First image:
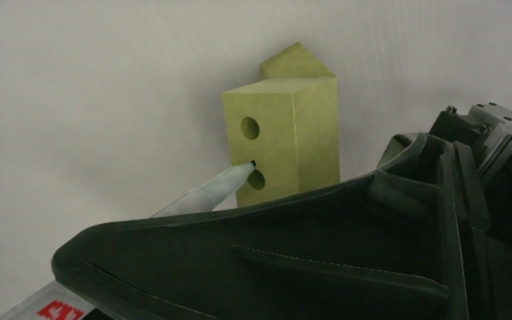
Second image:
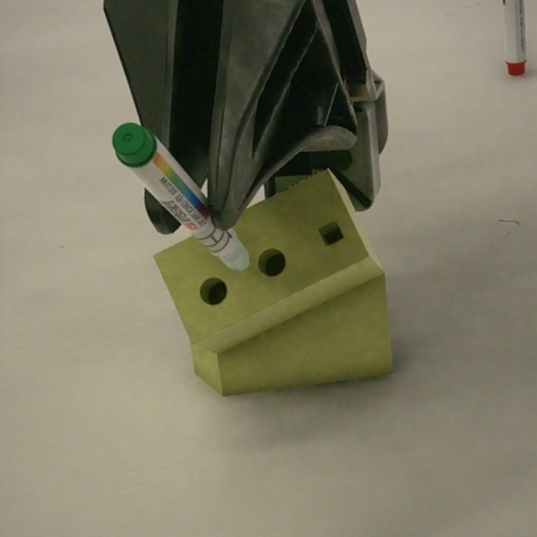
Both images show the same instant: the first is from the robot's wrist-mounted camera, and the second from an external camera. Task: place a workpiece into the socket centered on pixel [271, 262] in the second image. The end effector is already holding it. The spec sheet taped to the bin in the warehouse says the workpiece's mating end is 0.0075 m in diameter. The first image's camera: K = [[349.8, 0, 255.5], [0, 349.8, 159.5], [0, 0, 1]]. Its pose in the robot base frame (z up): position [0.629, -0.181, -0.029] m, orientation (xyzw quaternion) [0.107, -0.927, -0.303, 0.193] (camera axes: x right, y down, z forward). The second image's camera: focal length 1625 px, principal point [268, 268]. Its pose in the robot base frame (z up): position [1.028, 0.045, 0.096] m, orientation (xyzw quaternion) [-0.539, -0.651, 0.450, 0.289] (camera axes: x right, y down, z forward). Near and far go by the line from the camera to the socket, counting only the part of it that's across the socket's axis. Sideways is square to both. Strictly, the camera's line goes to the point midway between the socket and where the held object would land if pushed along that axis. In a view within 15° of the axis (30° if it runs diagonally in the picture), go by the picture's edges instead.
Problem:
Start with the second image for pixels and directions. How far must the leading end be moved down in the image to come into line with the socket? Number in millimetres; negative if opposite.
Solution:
-2
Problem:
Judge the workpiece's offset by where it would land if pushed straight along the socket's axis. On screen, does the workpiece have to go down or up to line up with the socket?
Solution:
Up
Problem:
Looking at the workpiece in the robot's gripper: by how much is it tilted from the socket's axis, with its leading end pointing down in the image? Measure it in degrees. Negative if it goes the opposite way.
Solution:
+6
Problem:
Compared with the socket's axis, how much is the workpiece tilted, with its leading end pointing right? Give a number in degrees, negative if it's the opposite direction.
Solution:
0
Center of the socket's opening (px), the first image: [256, 179]
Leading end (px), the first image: [254, 162]
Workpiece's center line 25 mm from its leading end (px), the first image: [216, 190]
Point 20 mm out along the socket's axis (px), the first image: [223, 199]
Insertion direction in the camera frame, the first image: [0.60, -0.33, 0.73]
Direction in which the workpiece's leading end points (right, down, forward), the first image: [0.52, -0.37, 0.77]
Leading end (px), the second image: [245, 267]
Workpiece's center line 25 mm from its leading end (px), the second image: [228, 248]
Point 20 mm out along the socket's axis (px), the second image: [259, 252]
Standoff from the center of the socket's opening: 2 mm
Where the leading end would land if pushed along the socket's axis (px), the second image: [246, 268]
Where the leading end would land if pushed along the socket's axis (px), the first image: [257, 161]
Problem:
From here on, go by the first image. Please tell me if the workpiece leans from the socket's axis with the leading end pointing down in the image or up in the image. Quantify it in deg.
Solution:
4 degrees up
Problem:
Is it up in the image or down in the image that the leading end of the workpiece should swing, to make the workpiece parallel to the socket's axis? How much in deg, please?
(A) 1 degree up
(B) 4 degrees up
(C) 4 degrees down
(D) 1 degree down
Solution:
C
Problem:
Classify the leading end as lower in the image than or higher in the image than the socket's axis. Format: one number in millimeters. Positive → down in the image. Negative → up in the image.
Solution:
-6
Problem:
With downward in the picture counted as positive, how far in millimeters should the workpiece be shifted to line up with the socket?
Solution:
+6 mm
